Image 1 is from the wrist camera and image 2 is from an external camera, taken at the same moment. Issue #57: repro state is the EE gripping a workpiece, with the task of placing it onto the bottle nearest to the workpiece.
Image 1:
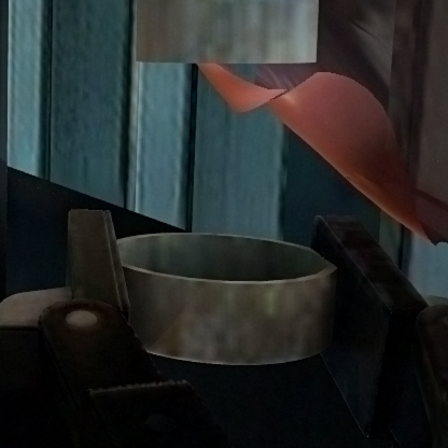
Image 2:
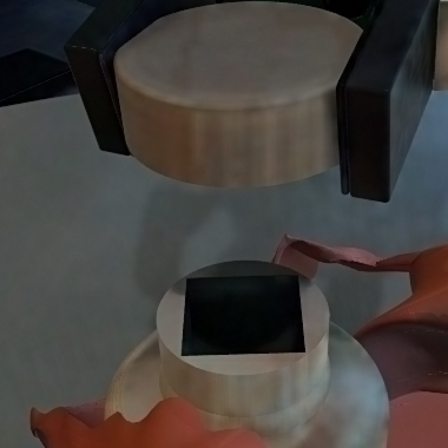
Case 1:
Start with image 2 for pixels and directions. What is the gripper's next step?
Move the workpiece 2 mm to the left and 9 mm nearer to the camera. Then push it straight on.
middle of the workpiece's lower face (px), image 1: (217, 255)
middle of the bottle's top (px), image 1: (224, 61)
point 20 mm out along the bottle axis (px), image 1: (221, 174)
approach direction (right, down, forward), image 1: [0.00, -0.99, -0.15]
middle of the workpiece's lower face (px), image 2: (246, 123)
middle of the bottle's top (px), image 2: (242, 313)
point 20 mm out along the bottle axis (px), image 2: (238, 220)
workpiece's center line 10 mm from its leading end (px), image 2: (243, 64)
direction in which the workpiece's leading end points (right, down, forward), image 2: [0.04, 0.77, 0.63]
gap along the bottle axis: 33 mm
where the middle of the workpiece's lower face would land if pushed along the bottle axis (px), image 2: (251, 279)
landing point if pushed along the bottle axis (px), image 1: (222, 62)
